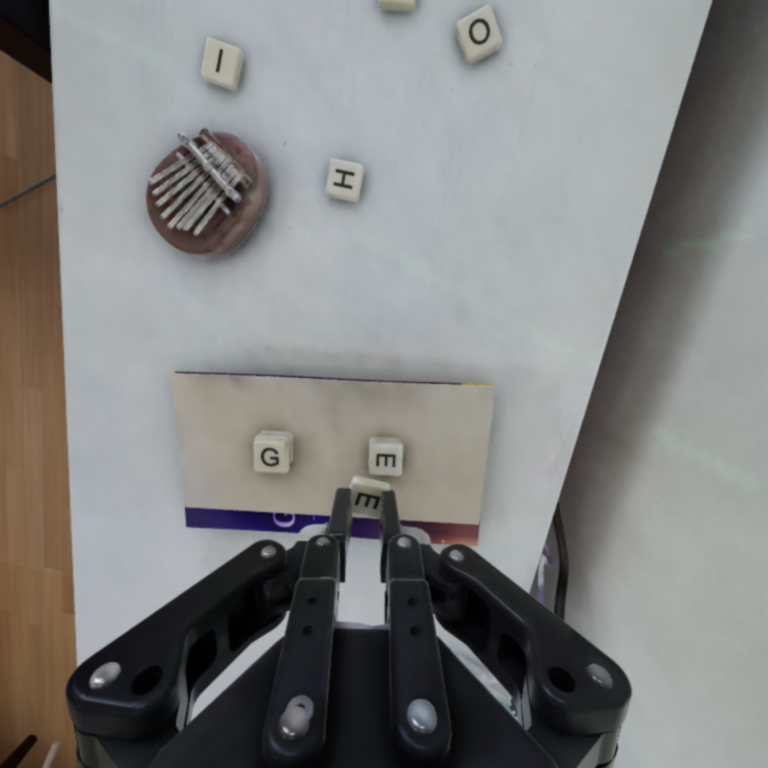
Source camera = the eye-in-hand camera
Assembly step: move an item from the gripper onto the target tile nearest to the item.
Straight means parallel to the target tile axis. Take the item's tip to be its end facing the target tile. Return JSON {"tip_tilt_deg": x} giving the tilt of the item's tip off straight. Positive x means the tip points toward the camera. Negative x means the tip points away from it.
{"tip_tilt_deg": 9.1}
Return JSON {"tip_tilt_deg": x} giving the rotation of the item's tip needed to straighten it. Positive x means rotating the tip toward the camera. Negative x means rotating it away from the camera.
{"tip_tilt_deg": -9.1}
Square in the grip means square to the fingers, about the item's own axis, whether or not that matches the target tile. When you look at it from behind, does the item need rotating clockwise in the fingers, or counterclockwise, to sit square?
counterclockwise
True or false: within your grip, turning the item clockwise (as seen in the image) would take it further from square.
True
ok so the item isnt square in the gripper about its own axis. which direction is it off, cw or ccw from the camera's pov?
cw
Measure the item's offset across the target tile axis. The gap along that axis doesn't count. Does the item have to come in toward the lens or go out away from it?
in
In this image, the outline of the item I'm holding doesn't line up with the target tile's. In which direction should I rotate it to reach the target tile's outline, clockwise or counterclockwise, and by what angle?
Counterclockwise, 14.8°.
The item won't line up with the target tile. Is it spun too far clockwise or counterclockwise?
It's spun 14.8° too far clockwise.
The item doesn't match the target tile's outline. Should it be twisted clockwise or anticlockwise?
anticlockwise
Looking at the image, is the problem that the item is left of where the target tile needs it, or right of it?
It's left of it.
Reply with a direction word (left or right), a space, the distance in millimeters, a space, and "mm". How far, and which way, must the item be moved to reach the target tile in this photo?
right 7.4 mm
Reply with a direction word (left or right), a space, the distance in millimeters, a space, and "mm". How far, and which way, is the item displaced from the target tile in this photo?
left 7.4 mm
